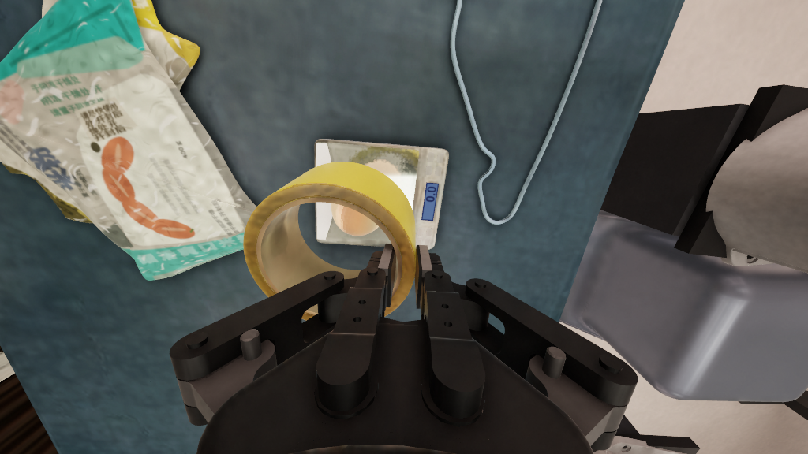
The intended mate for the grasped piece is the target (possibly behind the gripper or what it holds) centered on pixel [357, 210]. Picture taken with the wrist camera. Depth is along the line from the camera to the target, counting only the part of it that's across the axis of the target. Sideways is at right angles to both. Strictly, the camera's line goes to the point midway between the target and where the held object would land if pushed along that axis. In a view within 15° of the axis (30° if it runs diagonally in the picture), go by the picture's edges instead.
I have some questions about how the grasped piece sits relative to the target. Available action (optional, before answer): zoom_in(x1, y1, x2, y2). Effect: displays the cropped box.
zoom_in(260, 160, 460, 360)
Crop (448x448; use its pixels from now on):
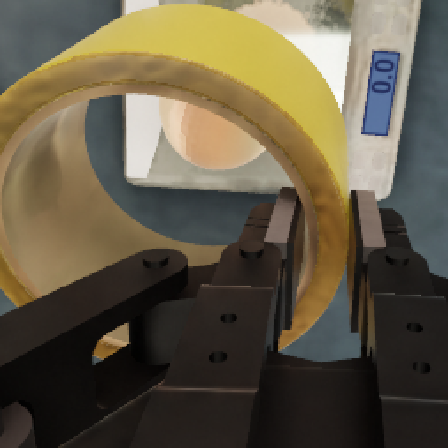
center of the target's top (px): [217, 113]
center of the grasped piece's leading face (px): [201, 150]
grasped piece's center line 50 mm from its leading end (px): [158, 233]
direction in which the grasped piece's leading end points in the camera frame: [0.04, -0.44, 0.90]
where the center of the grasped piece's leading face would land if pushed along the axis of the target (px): [205, 143]
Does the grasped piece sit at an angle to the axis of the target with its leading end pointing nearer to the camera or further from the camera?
nearer
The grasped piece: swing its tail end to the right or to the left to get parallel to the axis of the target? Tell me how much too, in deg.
0 degrees
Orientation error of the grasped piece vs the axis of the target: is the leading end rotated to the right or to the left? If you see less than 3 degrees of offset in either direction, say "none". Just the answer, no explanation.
none
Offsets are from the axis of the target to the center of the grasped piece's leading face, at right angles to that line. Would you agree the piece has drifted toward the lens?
No
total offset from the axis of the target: 12 mm
